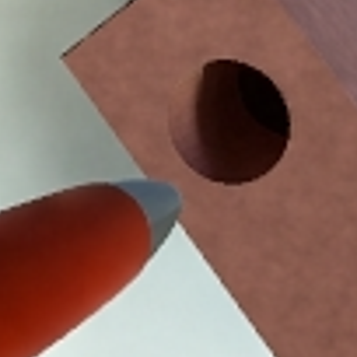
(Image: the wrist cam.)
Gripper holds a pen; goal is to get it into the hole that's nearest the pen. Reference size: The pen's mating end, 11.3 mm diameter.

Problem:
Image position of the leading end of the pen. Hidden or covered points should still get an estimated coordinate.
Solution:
[164, 201]
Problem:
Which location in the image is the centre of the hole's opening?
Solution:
[227, 122]
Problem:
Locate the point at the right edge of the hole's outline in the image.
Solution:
[290, 128]
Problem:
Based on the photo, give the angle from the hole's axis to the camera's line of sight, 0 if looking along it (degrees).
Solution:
21
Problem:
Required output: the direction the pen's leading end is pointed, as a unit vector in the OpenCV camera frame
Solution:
[0.43, -0.06, 0.90]
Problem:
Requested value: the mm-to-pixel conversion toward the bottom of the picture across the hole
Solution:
8.3
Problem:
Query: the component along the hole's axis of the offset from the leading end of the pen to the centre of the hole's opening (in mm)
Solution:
25
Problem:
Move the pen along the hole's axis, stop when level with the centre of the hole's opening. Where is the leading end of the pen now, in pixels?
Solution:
[234, 152]
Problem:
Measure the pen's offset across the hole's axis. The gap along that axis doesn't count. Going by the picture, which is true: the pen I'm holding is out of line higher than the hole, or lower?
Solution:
lower
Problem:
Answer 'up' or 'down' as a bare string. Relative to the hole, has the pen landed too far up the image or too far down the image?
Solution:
down
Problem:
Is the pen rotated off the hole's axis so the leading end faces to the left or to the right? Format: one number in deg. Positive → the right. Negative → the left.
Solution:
0
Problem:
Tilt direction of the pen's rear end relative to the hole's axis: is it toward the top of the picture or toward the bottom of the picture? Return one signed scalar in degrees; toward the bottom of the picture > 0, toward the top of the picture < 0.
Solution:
-3
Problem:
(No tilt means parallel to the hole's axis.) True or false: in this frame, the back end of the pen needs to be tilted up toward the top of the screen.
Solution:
False
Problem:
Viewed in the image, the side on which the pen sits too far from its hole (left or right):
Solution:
Right
